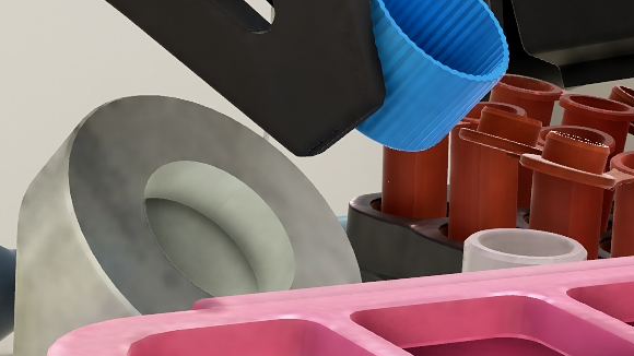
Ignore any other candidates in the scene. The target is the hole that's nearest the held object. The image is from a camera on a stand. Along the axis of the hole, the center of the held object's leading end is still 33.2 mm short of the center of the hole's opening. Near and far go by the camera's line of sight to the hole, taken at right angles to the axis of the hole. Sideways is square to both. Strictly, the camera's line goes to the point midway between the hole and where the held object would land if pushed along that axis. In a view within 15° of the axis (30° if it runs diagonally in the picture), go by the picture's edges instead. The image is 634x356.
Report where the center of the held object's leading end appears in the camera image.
[372, 88]
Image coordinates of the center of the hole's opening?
[220, 232]
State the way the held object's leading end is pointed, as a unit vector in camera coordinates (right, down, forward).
[-0.54, 0.60, 0.59]
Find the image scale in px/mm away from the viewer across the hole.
4.6
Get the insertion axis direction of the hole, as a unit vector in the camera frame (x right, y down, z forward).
[-0.54, 0.59, 0.60]
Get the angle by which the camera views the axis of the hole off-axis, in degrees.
52
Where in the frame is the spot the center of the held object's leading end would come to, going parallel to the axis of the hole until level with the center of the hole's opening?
[228, 242]
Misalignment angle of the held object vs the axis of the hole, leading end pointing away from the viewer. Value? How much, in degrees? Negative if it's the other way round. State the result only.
-1
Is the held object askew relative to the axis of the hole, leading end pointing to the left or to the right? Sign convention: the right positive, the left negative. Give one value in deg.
0
